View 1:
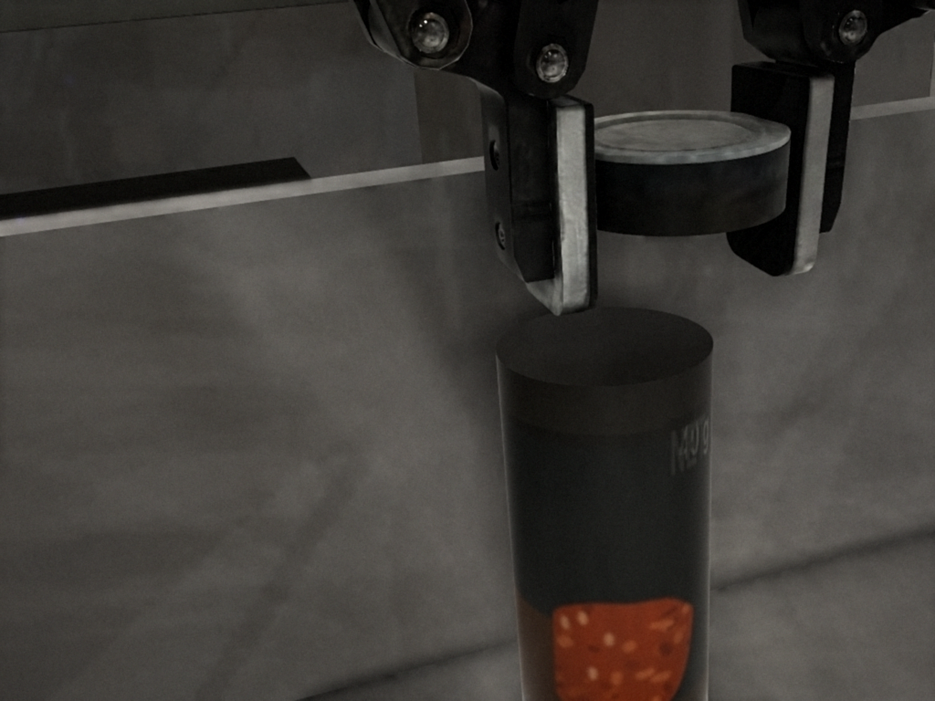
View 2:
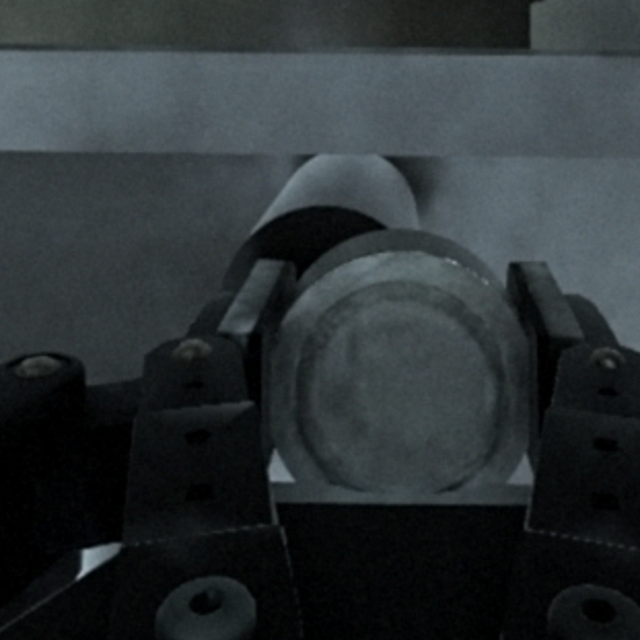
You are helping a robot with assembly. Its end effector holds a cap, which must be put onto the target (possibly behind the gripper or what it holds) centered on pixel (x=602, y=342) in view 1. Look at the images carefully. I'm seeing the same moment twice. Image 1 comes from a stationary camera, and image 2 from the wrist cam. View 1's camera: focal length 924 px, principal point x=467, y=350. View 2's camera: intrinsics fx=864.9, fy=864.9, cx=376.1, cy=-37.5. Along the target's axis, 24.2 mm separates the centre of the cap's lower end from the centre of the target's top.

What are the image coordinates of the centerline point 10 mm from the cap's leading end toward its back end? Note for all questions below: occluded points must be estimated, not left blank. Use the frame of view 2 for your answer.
x=400, y=383
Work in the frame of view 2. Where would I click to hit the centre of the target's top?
x=323, y=313
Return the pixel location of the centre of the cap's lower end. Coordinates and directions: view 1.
x=668, y=202
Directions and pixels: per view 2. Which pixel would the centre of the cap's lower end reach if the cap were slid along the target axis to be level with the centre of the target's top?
x=398, y=308
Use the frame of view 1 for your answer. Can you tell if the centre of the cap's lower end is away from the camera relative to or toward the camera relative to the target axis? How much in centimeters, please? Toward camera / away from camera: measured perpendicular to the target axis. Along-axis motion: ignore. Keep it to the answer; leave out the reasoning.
Away, 0.71 cm
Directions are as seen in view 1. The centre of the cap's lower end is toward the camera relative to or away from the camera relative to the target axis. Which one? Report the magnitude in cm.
Away, 0.71 cm
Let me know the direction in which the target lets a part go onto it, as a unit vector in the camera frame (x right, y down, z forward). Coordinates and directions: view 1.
[0.08, 0.93, 0.37]
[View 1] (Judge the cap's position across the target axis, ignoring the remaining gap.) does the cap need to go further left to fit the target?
yes
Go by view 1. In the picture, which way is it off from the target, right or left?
right
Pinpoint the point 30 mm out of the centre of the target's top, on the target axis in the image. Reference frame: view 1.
x=597, y=182
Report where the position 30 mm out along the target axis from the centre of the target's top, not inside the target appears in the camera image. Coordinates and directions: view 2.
x=308, y=374
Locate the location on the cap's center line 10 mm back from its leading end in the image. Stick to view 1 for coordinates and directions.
x=669, y=147
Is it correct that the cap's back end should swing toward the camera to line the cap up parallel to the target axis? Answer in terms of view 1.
No
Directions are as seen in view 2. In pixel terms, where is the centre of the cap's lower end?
x=399, y=355
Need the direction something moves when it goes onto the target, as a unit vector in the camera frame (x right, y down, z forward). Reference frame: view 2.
[0.02, 0.09, 1.00]
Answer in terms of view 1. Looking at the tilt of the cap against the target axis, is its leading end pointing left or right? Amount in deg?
Left, 1 degree
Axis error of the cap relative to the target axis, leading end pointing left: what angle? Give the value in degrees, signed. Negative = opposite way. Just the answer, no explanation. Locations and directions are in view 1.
1
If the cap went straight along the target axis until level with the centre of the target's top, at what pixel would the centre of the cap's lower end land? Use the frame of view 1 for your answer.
x=668, y=327
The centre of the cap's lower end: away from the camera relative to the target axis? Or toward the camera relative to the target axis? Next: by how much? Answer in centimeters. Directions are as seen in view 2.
Toward, 0.25 cm
